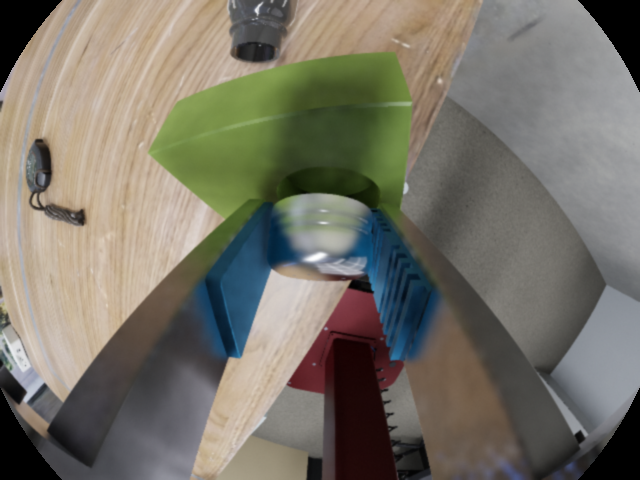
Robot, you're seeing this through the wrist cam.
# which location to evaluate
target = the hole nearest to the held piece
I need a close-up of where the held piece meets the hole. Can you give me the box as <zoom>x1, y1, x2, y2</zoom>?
<zoom>200, 110, 400, 310</zoom>
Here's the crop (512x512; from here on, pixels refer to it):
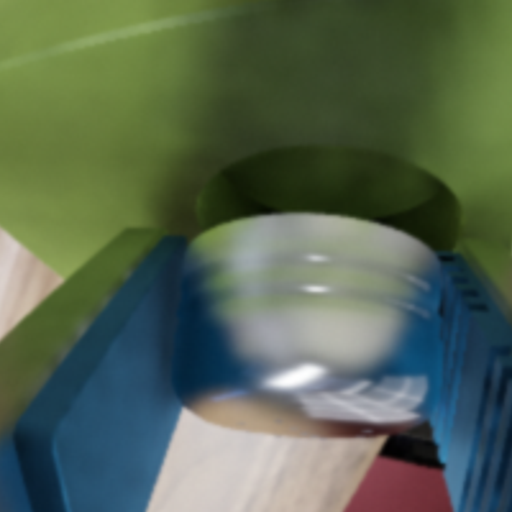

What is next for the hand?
Swing the held piece's back end 5° toward the viewer, pivoting on its leading end. Shift the held piece 0.20 cm to the right and 0.34 cm away from the viewer. Then guide it straight in.

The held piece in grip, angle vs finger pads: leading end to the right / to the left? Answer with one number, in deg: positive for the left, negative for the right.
-1
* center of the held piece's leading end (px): (312, 271)
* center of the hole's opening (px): (330, 227)
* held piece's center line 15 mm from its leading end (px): (306, 384)
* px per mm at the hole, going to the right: 7.0
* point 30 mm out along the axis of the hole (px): (316, 437)
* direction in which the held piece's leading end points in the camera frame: [0.05, -0.96, 0.27]
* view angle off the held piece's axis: 69°
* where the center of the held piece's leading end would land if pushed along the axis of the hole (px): (316, 214)
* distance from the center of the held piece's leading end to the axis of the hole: 0.39 cm
